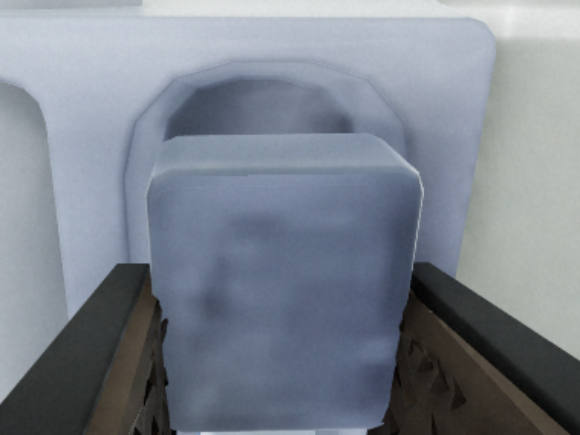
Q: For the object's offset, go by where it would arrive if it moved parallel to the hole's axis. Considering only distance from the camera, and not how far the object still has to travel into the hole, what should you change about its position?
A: Move it closer to the camera
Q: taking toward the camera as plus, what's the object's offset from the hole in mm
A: -1.6 mm
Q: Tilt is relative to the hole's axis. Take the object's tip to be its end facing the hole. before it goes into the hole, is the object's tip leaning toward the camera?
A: yes
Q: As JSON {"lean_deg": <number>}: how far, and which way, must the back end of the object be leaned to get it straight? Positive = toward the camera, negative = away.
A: {"lean_deg": 3}
